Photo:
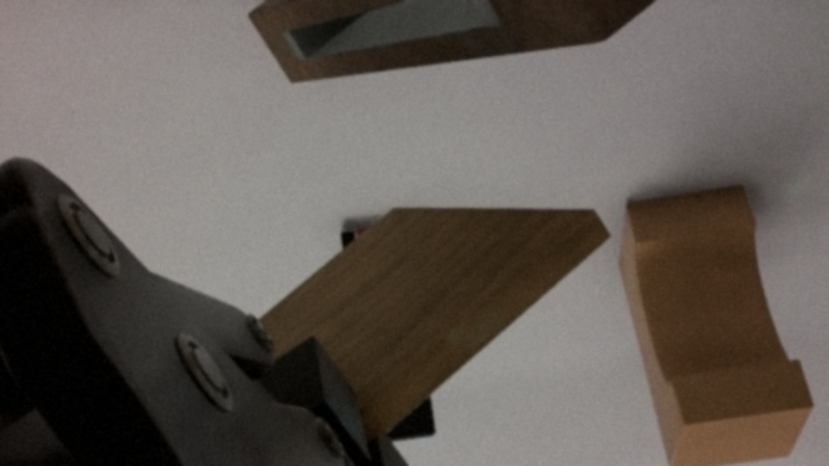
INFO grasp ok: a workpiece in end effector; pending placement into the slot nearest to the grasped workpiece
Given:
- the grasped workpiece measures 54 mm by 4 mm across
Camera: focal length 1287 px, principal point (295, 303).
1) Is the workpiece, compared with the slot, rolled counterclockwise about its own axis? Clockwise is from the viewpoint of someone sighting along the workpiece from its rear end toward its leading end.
yes
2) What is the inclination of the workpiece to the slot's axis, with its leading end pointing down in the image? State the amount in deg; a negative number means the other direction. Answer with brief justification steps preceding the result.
Leading end at (487, 218)
20 mm back along its center line: (372, 316)
If it were straight, that would be at (370, 314)
The difference has a component of 3.2 px down in the image
At about 7.99 px/mm, that's 3.2 / 7.99 = 0.4 mm
Its rear end leans asin(0.4 / 20) = 1° that way, so its leading end points up in the image
=> -1
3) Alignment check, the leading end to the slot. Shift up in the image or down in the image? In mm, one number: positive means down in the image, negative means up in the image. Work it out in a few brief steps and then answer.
Leading end at (487, 218), slot at (372, 28)
Gap along the axis ≈ 2.5 mm
Pushed straight in, it lands at (501, 207)
Its miss has a component of 220.3 px down in the image
Scale that way ≈ 7.87 px/mm
Offset = 220.3 / 7.87 = 28.0 mm
=> -28.0
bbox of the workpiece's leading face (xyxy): [395, 205, 612, 236]
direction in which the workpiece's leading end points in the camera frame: [0.75, -0.62, 0.21]
